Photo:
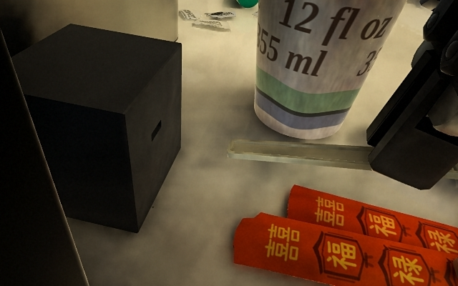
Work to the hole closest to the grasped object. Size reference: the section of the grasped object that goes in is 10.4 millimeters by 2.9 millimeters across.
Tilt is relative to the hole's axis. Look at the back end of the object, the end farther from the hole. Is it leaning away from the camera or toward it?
Toward it

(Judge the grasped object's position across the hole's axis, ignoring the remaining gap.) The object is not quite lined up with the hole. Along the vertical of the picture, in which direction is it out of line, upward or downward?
Downward

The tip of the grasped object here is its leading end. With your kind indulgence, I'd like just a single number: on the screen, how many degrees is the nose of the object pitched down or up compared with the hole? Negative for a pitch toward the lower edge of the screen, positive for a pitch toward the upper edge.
-7°

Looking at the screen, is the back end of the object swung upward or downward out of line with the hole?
upward
